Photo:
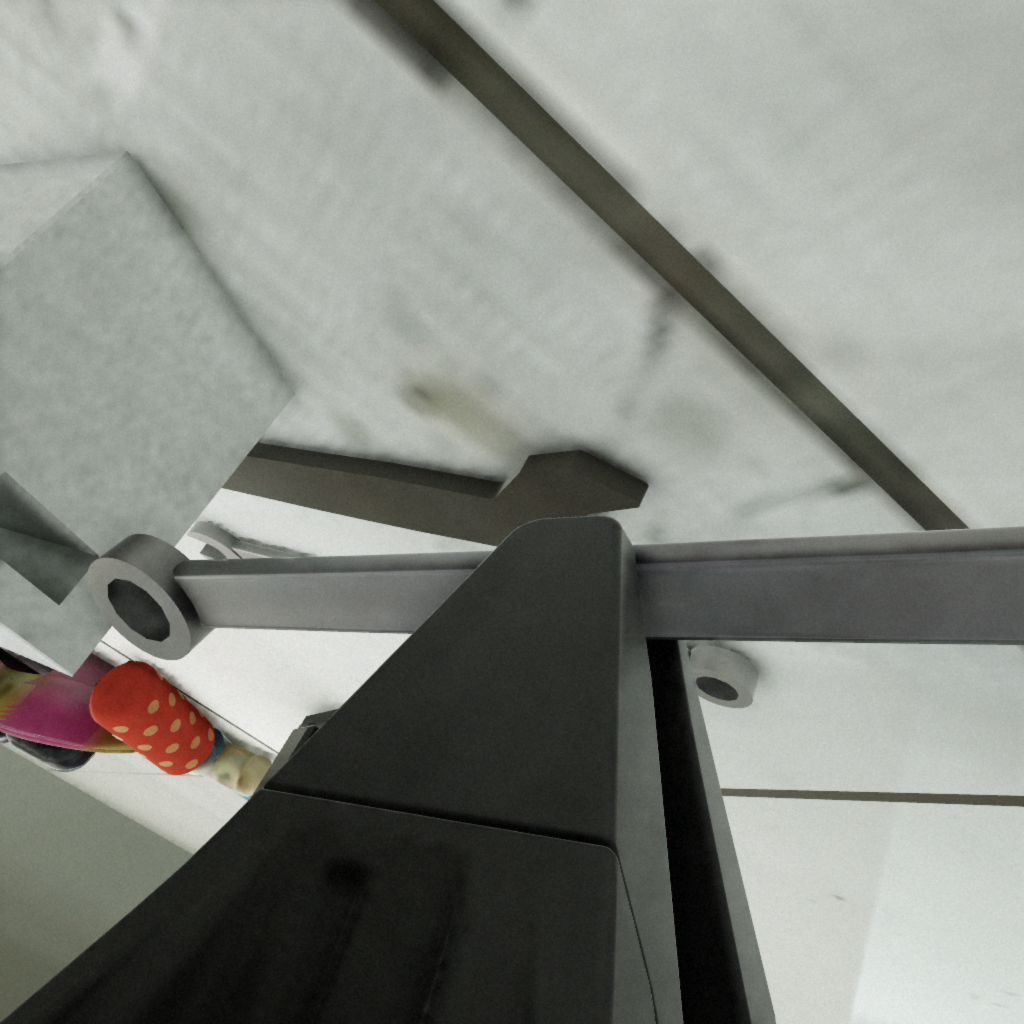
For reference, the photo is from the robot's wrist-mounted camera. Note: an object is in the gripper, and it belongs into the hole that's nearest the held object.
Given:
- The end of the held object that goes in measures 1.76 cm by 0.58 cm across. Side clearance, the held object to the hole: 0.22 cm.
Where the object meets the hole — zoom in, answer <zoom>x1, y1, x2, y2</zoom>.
<zoom>0, 300, 530, 830</zoom>
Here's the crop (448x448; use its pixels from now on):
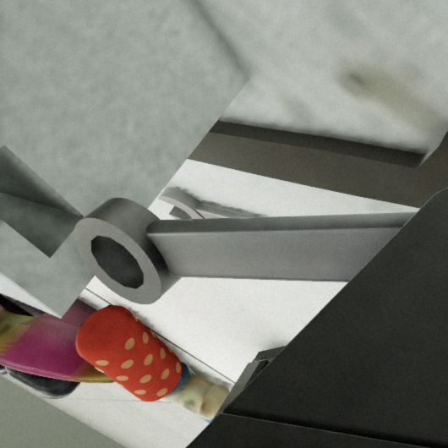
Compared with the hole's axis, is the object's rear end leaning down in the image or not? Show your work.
Leading end at [97, 251]
50 mm back along its center line: [321, 248]
If it were straight, that would be at [321, 325]
The difference has a component of 72.2 px up in the image
At about 7.5 px/mm, that's 72.2 / 7.5 = 9.6 mm
Its rear end leans asin(9.6 / 50) = 11° that way, so its leading end points down in the image
=> No
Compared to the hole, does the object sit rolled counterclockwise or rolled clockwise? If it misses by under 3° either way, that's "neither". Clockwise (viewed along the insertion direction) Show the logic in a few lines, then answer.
Across its leading end, its midline runs from [82, 228] to [112, 274]
Matched to the hole, that would run from [76, 235] to [118, 267]
So it's rolled about 18° clockwise
=> Clockwise
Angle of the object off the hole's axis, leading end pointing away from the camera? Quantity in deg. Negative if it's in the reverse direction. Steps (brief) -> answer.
If it were straight, the object would be seen about 37° from end-on
It's seen about 33° from end-on
Its rear end leans 37 - 33 = 4° closer to the camera, so its leading end points farther from the camera
=> 4
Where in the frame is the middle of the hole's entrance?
[27, 203]
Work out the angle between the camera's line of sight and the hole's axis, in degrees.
31
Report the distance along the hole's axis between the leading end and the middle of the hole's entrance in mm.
22.7 mm
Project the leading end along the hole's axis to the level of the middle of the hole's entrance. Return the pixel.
[23, 227]
